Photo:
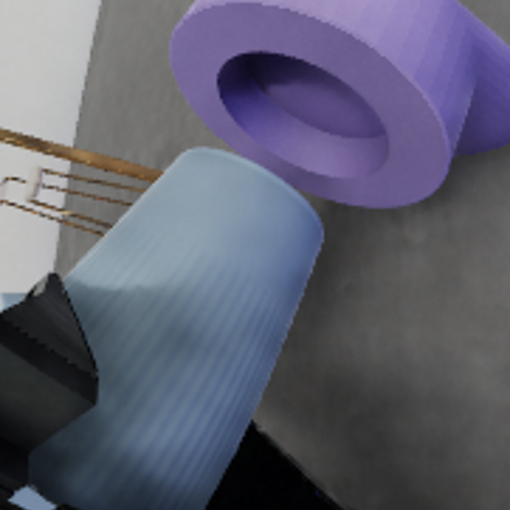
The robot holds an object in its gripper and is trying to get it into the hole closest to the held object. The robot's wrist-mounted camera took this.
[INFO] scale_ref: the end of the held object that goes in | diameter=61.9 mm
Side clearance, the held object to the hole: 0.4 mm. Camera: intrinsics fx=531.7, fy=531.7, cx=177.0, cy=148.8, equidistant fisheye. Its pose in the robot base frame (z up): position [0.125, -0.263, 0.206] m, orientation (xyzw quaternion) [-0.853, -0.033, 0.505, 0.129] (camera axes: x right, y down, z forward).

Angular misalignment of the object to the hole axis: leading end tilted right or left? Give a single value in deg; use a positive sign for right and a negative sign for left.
+1
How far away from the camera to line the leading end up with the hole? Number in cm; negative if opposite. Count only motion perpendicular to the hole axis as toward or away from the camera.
-2.06
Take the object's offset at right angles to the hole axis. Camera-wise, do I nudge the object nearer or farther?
nearer
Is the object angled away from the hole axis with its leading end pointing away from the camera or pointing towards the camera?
away
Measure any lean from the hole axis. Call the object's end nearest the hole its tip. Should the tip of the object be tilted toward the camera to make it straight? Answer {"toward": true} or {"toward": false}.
{"toward": true}
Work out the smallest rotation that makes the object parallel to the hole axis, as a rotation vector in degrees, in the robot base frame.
[2, 0, -1]
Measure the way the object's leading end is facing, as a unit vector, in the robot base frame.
[-0.02, 0.90, -0.44]
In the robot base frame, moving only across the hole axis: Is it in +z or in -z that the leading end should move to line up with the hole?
+z
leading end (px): x=250, y=200
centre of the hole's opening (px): x=300, y=121
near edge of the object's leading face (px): x=268, y=168
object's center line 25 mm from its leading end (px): x=213, y=260
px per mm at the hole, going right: 3.0
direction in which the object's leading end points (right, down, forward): [0.53, -0.75, 0.39]
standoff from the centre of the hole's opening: 2.52 cm
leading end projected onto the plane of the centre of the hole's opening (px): x=282, y=143
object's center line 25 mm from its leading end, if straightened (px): x=214, y=261
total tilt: 3 deg
